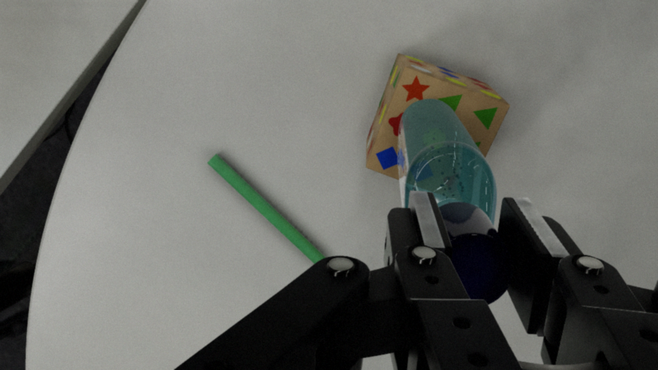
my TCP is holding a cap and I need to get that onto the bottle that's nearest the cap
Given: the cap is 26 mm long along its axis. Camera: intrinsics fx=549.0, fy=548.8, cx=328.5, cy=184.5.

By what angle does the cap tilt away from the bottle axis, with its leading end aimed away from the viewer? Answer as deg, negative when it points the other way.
+1.9
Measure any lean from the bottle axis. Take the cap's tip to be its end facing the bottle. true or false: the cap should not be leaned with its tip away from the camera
true
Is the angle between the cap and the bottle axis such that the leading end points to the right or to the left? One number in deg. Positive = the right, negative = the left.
-1.4
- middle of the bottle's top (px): (453, 222)
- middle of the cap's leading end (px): (456, 234)
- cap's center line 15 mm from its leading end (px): (464, 254)
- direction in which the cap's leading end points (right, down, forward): [0.08, -0.31, 0.95]
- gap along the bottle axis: 9 mm
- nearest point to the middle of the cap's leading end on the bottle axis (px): (457, 234)
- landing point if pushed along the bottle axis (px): (453, 222)
